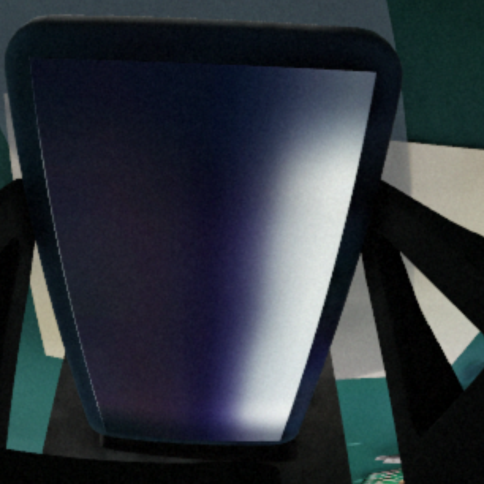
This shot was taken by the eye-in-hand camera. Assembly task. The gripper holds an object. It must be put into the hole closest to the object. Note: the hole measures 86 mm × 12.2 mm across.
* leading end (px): (193, 437)
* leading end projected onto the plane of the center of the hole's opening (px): (189, 446)
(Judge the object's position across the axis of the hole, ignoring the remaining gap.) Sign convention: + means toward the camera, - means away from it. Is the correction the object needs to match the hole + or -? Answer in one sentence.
The correction is -.
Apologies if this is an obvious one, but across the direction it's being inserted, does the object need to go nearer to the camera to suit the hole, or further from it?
further
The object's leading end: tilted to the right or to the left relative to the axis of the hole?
right
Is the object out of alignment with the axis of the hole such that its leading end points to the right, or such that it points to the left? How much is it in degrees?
8 deg right
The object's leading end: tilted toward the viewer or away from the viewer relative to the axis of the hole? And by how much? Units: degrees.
1 deg toward
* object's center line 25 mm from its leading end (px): (193, 410)
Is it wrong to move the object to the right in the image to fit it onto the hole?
No
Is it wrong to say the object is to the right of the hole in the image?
Yes
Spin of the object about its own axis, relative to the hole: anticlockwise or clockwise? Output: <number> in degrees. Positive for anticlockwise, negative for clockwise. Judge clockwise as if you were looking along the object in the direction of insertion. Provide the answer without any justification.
-1
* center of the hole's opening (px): (201, 447)
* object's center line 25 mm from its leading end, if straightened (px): (202, 414)
